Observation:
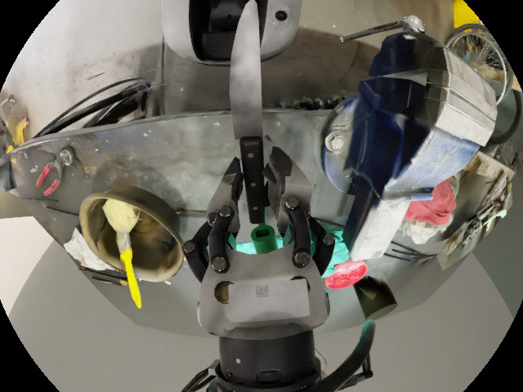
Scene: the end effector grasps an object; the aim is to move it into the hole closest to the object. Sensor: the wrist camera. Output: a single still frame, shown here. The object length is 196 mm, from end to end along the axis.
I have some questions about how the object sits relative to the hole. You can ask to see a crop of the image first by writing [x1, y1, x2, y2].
[210, 160, 310, 260]
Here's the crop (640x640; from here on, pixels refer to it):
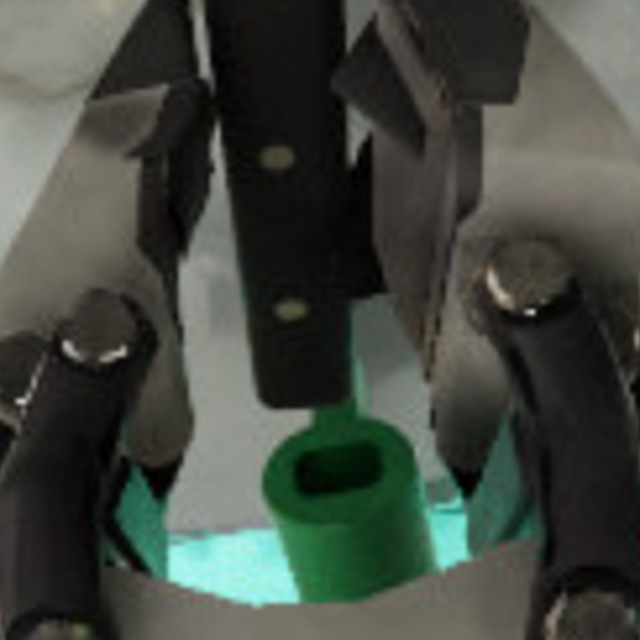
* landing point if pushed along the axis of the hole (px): [337, 501]
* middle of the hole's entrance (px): [337, 469]
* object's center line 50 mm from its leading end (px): [289, 187]

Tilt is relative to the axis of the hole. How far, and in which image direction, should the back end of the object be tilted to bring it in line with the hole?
6° to the left

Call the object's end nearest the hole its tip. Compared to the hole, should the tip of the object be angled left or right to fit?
Right.

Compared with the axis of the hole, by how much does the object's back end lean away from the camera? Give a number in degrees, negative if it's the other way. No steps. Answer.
-17
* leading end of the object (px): [305, 388]

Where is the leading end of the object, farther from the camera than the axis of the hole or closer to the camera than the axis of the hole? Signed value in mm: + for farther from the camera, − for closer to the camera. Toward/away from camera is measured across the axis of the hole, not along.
-8
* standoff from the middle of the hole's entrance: 28 mm
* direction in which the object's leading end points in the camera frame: [0.03, 0.66, 0.75]
